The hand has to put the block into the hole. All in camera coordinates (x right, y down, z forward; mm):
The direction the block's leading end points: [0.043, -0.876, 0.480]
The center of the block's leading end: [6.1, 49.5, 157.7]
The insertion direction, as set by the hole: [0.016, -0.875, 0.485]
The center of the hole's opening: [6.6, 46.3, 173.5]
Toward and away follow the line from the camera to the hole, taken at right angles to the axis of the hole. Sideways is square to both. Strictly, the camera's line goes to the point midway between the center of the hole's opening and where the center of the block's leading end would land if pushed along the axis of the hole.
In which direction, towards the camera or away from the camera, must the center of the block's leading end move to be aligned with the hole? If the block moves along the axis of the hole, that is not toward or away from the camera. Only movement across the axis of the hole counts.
Away

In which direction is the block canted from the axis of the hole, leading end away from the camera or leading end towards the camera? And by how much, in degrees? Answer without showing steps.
0°

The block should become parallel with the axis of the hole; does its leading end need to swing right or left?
Left
